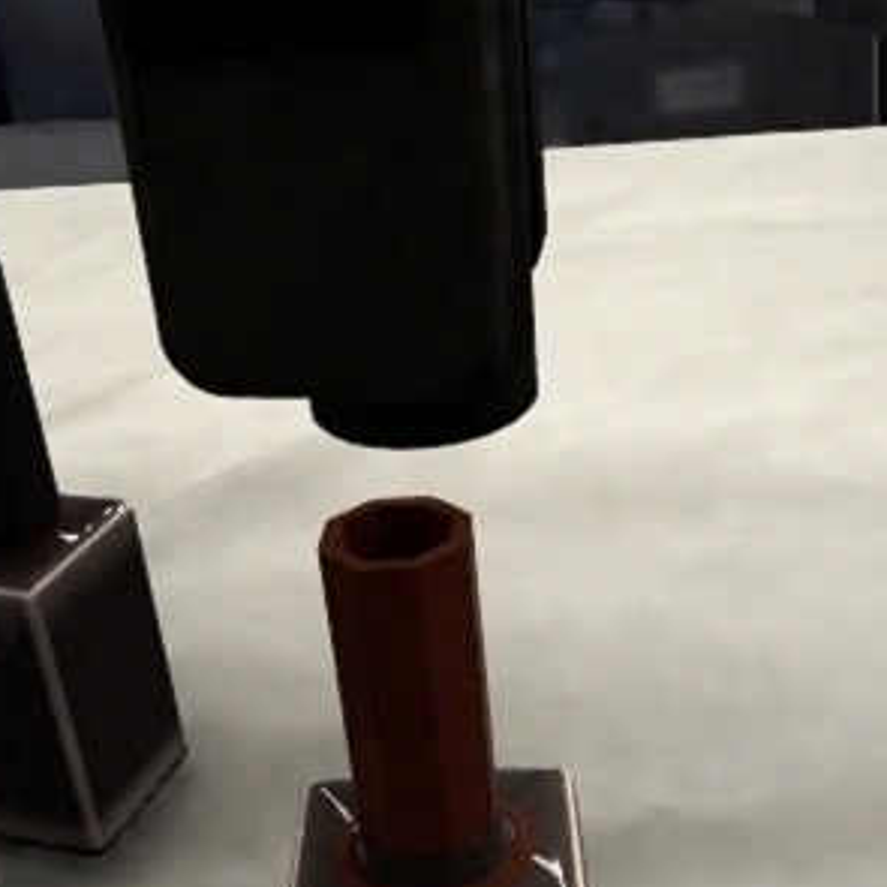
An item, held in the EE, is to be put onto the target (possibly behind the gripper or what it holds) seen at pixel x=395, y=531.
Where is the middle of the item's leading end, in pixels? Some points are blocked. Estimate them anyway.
(424, 401)
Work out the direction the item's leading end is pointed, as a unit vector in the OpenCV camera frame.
[0.10, 0.85, 0.52]
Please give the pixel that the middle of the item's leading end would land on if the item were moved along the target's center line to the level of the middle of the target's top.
(438, 539)
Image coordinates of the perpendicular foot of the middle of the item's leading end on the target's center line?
(378, 395)
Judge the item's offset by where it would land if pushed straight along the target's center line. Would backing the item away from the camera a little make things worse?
No
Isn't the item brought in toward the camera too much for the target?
Yes
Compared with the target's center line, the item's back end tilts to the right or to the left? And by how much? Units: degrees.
Right, 1 degree
